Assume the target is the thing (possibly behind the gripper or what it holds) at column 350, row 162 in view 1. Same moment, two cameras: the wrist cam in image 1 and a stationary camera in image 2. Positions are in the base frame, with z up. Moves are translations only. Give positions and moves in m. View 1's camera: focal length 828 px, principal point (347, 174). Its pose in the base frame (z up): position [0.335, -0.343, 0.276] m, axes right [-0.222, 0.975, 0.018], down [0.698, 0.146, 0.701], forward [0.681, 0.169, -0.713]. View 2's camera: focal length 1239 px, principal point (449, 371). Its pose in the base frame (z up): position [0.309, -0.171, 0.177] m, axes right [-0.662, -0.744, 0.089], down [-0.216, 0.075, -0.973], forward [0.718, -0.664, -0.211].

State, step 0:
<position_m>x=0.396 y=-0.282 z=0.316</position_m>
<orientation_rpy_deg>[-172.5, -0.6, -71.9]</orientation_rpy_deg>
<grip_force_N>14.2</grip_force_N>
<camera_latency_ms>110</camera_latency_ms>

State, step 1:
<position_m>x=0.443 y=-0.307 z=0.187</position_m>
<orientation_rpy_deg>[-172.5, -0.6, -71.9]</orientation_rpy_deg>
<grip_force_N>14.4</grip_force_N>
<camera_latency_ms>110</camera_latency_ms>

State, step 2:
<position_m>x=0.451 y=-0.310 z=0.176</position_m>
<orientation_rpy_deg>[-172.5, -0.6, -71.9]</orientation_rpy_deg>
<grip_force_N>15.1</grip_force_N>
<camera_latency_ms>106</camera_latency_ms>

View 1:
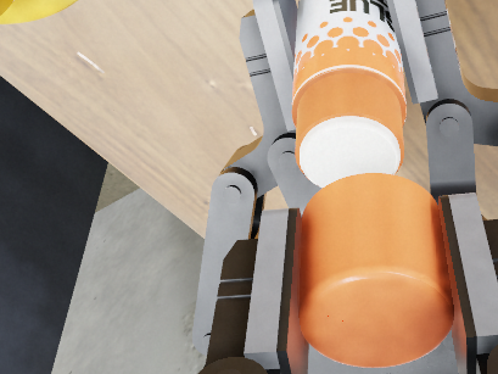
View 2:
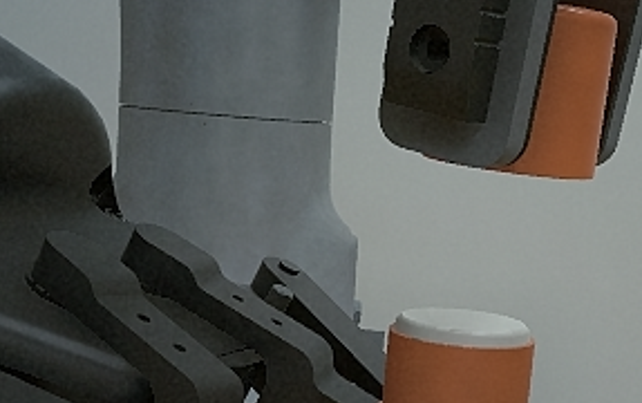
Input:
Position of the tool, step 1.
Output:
x=0.443 y=-0.307 z=0.187
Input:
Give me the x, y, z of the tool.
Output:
x=0.451 y=-0.310 z=0.176
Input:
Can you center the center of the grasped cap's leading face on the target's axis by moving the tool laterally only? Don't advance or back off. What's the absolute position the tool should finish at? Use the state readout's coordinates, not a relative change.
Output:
x=0.460 y=-0.312 z=0.176
